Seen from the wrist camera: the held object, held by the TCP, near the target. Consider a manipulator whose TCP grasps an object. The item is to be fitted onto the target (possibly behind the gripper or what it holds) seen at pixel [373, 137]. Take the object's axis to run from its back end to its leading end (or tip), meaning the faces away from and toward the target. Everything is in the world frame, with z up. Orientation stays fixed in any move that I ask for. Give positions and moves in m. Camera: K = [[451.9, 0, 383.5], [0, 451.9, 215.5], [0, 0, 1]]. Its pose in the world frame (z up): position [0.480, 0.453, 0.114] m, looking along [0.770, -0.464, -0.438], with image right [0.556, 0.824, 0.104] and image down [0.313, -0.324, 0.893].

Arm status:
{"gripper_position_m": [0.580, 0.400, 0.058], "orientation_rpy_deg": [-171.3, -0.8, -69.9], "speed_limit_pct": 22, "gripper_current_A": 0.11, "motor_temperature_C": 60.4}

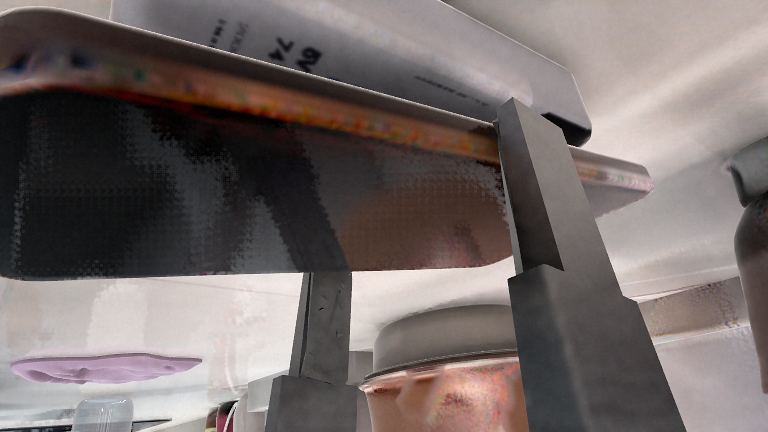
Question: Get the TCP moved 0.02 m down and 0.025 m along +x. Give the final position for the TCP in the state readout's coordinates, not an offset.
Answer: [0.605, 0.400, 0.038]
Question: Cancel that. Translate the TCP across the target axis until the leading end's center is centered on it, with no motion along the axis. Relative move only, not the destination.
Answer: [0.006, -0.005, 0.000]
